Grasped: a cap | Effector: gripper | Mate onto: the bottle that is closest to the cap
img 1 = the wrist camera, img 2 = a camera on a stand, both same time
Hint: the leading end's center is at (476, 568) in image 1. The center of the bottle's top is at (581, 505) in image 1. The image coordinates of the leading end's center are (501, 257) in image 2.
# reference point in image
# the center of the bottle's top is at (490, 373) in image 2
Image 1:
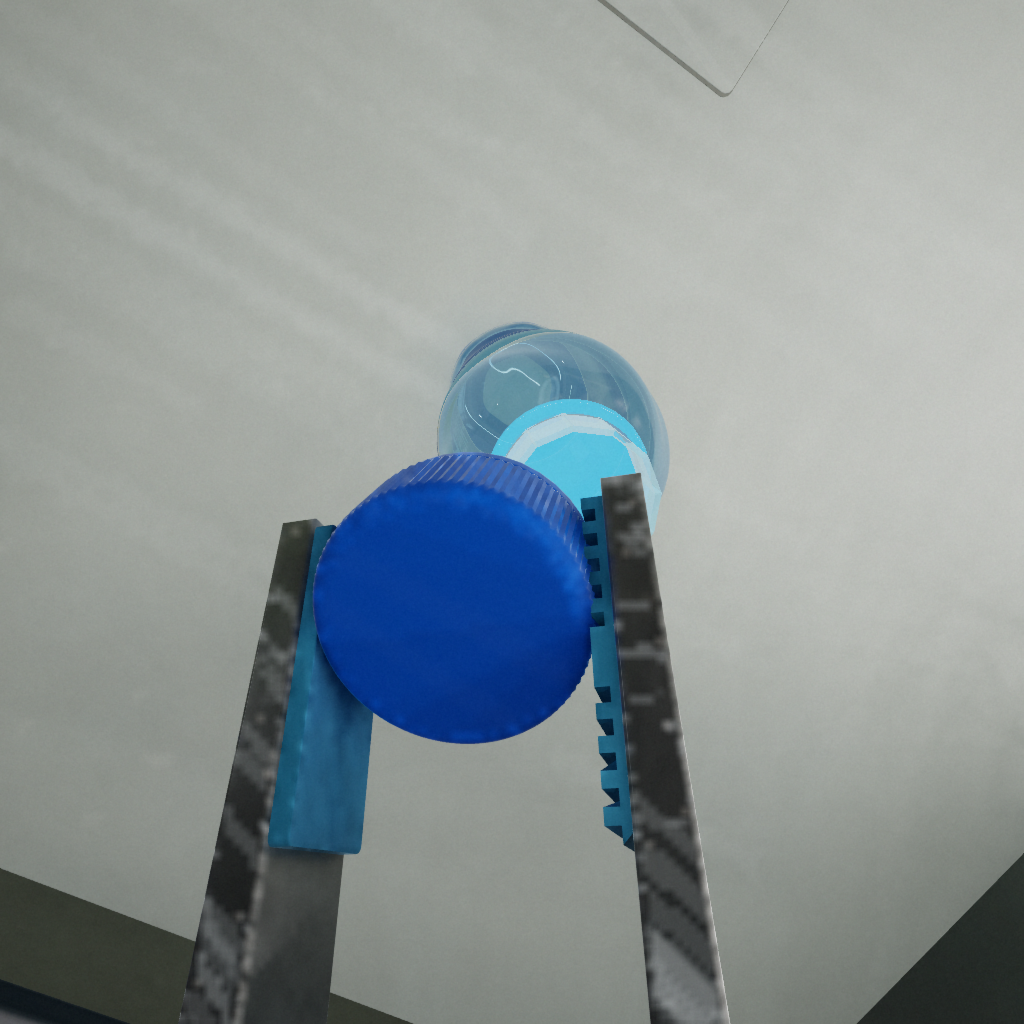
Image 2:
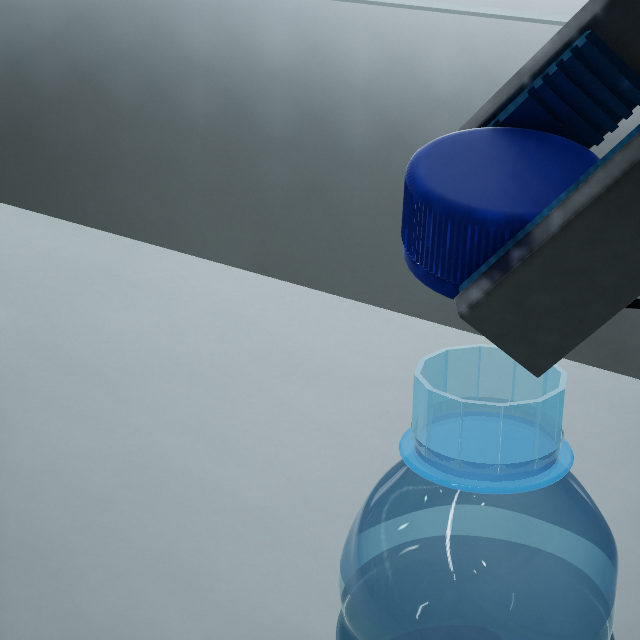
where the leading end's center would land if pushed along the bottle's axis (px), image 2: (491, 416)
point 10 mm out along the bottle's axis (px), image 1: (589, 519)
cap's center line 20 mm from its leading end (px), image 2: (509, 170)
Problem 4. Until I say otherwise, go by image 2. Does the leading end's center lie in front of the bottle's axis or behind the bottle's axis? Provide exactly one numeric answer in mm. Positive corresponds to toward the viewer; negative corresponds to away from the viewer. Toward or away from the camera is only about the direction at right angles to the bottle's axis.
+23.7
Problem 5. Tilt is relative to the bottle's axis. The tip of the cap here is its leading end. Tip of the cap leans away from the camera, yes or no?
Yes
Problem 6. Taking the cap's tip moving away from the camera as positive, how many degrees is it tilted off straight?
13°
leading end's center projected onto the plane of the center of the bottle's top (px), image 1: (474, 506)
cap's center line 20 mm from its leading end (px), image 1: (447, 624)
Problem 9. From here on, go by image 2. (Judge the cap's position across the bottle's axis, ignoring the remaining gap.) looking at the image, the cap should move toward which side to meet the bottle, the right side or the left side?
the left side
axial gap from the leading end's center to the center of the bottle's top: 36.4 mm
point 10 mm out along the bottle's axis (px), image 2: (493, 333)
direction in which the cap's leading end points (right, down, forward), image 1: [0.16, -0.31, 0.94]
